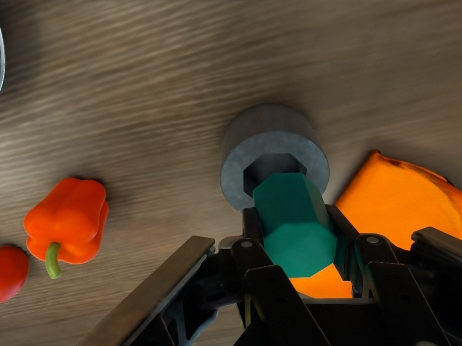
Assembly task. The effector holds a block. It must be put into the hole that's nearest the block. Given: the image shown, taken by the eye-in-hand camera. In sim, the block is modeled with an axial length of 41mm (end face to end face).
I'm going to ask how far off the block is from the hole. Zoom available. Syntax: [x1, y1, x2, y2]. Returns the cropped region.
[170, 100, 360, 290]
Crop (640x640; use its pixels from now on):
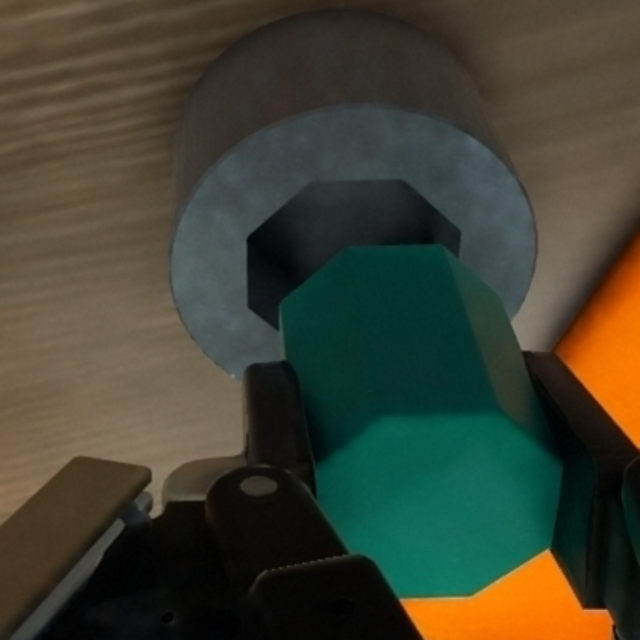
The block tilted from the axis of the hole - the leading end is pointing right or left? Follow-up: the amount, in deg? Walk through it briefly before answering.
Leading end at x=386, y=334
30 mm back along its center line: x=417, y=459
If it were straight, that would be at x=415, y=462
The difference has a component of 2.2 px right
At about 6.92 px/mm, that's 2.2 / 6.92 = 0.3 mm
Its tail end leans asin(0.3 / 30) = 1° that way, so its leading end points left
Answer: 1° left
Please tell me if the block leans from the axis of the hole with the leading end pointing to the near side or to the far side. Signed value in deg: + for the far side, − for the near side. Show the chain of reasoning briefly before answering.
Leading end at x=386, y=334
30 mm back along its center line: x=417, y=459
If it were straight, that would be at x=415, y=462
The difference has a component of 2.4 px to the near side
At about 4.85 px/mm, that's 2.4 / 4.85 = 0.5 mm
Its tail end leans asin(0.5 / 30) = 1° that way, so its leading end points to the far side
Answer: 1
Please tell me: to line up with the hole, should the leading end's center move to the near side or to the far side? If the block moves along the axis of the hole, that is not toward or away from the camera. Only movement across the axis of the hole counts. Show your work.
Leading end at x=386, y=334, hole at x=351, y=270
Gap along the axis ≈ 13.7 mm
Pushed straight in, it lands at x=376, y=286
Its miss has a component of 20.6 px to the far side
Scale that way ≈ 4.48 px/mm
Offset = 20.6 / 4.48 = 4.6 mm
Answer: near side
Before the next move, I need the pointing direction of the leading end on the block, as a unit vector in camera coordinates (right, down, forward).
[-0.01, -0.54, 0.84]
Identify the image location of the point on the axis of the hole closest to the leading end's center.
x=361, y=317
